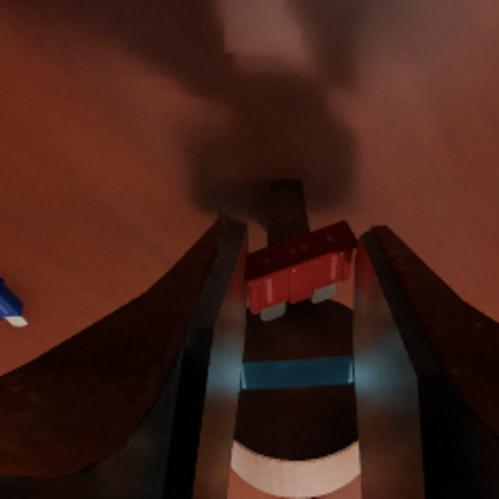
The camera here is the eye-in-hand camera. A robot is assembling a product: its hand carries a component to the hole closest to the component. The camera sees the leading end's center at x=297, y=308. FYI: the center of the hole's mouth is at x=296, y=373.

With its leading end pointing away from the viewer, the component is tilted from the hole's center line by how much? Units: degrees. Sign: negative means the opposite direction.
1
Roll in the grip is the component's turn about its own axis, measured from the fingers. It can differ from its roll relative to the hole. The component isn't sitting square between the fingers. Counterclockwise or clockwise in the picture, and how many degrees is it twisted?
Counterclockwise, 24°
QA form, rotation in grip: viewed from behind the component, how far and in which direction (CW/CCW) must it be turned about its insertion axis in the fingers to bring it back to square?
24° CW
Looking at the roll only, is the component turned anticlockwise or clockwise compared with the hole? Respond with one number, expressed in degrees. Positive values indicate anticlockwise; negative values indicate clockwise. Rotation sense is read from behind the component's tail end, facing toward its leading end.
20
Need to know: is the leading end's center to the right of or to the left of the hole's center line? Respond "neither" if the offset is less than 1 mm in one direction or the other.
neither
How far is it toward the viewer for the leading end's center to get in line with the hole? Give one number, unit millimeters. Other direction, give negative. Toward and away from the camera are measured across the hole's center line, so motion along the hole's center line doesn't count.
12.8
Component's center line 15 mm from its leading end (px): x=298, y=264
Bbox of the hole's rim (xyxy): [241, 357, 353, 388]
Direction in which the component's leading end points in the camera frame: [0.01, 0.66, 0.75]
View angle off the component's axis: 29°
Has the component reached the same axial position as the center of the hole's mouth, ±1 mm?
Yes
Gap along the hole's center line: 0.3 mm
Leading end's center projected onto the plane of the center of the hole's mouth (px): x=297, y=309
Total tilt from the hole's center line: 1°
